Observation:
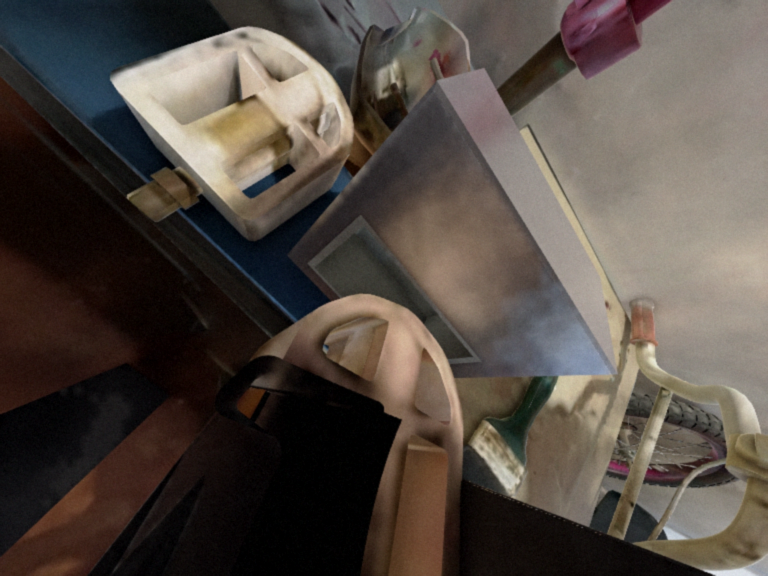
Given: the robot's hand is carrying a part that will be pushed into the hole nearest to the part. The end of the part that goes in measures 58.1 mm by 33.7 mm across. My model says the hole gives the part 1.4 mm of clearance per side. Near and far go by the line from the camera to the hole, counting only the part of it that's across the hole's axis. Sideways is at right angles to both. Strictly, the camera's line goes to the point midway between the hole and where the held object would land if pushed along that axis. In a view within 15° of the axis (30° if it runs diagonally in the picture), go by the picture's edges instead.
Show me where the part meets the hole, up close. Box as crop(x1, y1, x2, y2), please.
crop(280, 130, 580, 430)
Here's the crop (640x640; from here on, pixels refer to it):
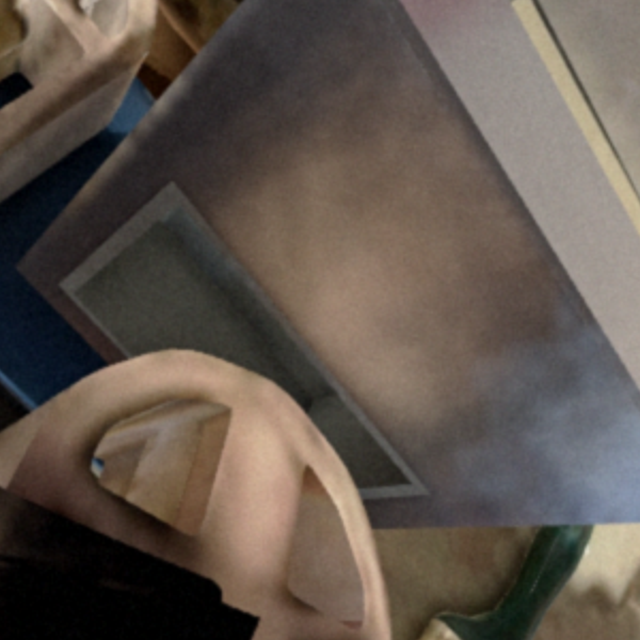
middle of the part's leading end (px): (208, 418)
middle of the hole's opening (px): (232, 383)
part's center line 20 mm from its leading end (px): (174, 531)
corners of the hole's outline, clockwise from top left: (72, 293), (179, 203), (412, 484), (266, 497)
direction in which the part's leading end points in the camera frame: [0.24, -0.73, 0.64]
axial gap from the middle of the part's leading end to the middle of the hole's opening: 9.3 mm
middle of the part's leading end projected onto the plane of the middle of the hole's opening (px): (233, 381)
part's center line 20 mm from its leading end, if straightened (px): (144, 516)

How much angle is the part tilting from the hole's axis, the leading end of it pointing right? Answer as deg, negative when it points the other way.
-14

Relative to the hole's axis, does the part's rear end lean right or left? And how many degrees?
right, 14 degrees

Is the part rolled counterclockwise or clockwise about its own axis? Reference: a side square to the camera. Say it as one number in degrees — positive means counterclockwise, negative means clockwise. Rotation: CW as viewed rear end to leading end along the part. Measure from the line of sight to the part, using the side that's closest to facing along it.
-32
